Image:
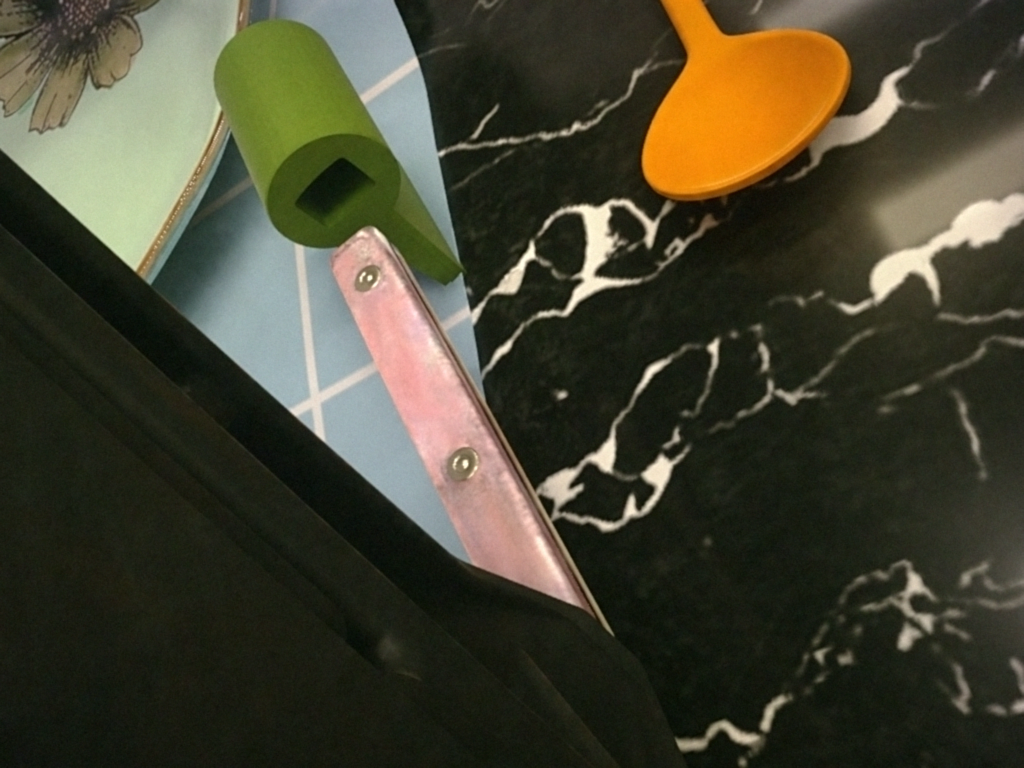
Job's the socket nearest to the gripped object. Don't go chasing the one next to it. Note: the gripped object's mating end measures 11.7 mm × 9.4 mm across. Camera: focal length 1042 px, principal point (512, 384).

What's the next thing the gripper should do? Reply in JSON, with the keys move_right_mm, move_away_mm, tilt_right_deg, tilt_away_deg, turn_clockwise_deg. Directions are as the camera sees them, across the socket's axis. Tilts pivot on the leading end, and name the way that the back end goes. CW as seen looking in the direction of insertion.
{"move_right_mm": 0.7, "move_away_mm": 0.3, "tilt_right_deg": 0, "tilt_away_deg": 0, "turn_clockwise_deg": -6}
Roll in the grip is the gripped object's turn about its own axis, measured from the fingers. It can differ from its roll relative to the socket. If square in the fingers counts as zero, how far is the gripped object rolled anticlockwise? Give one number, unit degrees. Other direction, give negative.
-7
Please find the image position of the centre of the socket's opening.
(335, 193)
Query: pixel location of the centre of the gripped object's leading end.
(360, 249)
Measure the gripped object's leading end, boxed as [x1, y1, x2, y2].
[324, 219, 394, 278]
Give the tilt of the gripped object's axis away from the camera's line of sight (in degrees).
42°
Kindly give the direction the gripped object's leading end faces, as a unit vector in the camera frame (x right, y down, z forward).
[-0.40, -0.68, 0.61]
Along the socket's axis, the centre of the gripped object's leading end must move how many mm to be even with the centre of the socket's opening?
18.2 mm
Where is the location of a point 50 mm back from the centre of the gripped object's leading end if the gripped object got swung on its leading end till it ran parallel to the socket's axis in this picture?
(456, 440)
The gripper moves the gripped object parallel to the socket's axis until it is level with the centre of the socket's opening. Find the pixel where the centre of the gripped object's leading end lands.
(332, 194)
